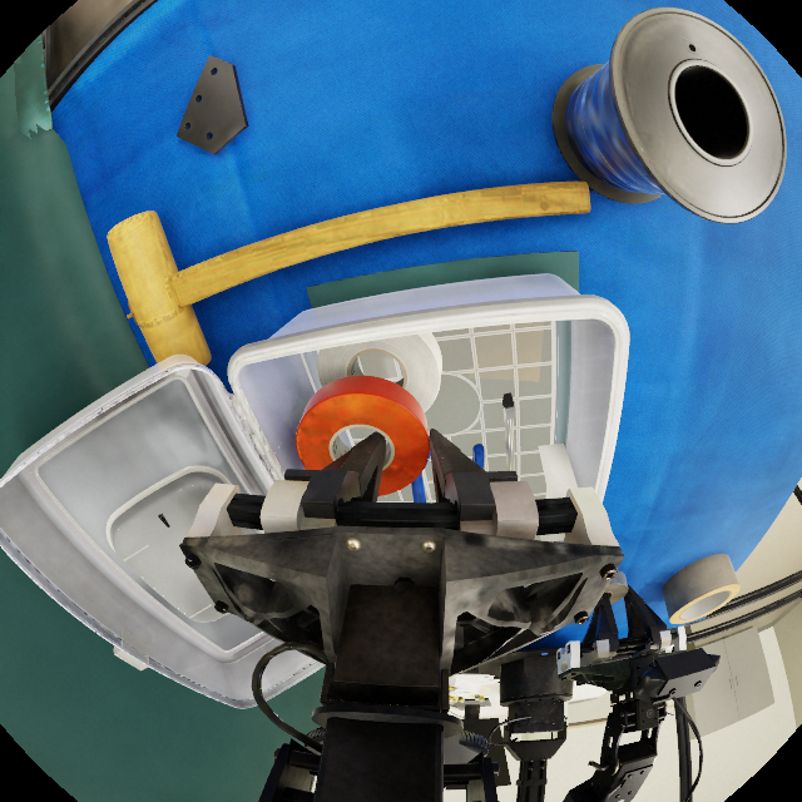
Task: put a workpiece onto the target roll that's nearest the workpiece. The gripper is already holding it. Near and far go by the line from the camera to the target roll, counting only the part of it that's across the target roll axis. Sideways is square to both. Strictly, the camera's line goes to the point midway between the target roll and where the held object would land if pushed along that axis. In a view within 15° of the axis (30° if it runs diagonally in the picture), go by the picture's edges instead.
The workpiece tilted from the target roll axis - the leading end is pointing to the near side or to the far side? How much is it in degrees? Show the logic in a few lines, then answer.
If it were straight, the workpiece would be seen about 42° from end-on
It's seen about 37° from end-on
Its back end leans 42 - 37 = 5° to the near side, so its leading end points to the far side
So: far side, 5 degrees
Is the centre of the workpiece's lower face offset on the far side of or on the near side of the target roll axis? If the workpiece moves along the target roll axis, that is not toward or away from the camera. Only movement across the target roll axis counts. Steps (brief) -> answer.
Leading end at (364, 431), target roll at (376, 376)
Gap along the axis ≈ 17.7 mm
Pushed straight on, it lands at (371, 413)
Its miss has a component of 36.3 px to the far side
Scale that way ≈ 1.36 px/mm
Offset = 36.3 / 1.36 = 26.7 mm
So: far side
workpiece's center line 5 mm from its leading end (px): (363, 436)
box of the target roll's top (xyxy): [317, 317, 441, 426]
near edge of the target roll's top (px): (398, 321)
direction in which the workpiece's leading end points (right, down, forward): [0.00, -0.52, 0.85]
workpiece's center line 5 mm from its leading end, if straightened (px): (362, 436)
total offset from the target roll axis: 27.2 mm
